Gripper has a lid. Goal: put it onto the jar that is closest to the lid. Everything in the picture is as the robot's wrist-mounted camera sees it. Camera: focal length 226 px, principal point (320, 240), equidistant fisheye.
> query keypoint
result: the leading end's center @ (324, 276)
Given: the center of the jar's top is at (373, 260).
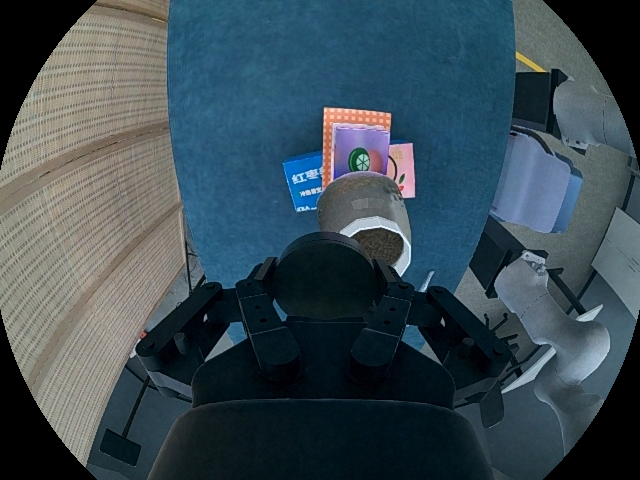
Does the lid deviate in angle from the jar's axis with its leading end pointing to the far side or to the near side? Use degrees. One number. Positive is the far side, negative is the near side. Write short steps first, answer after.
Leading end at (324, 276)
10 mm back along its center line: (324, 284)
If it were straight, that would be at (324, 286)
The difference has a component of 1.7 px to the near side
At about 1.15 px/mm, that's 1.7 / 1.15 = 1.5 mm
Its rear end leans asin(1.5 / 10) = 9° that way, so its leading end points to the far side
=> 9
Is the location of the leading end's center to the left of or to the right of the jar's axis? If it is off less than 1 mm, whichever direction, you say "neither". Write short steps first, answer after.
Leading end at (324, 276), jar at (373, 260)
Gap along the axis ≈ 14.6 mm
Pushed straight on, it lands at (325, 262)
Its miss has a component of 48.3 px left
Scale that way ≈ 1.39 px/mm
Offset = 48.3 / 1.39 = 34.7 mm
=> left
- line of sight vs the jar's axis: 39 degrees
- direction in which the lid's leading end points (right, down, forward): [0.03, -0.40, 0.92]
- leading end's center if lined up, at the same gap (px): (376, 274)
